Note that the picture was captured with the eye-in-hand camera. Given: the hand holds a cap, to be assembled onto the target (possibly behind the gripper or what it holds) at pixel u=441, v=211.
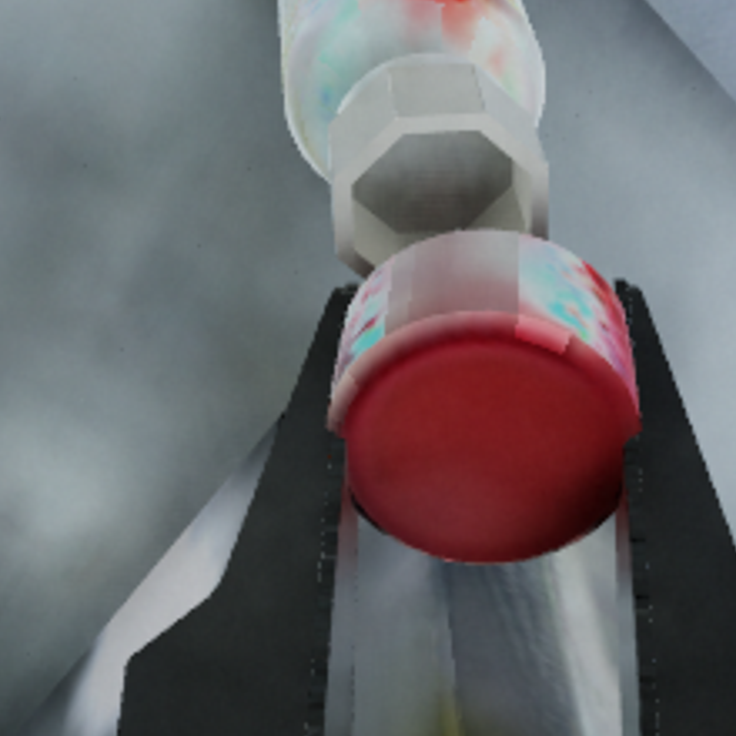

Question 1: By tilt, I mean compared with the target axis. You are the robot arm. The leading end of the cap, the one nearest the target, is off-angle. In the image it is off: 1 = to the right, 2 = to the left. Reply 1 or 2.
1

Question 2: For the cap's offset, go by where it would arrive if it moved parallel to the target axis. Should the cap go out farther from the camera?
No

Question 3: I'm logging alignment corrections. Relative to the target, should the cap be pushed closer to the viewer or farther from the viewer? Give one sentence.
It should be pushed closer to the viewer.

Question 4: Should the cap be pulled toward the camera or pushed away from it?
pulled

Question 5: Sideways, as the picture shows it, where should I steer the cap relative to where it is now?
Further left
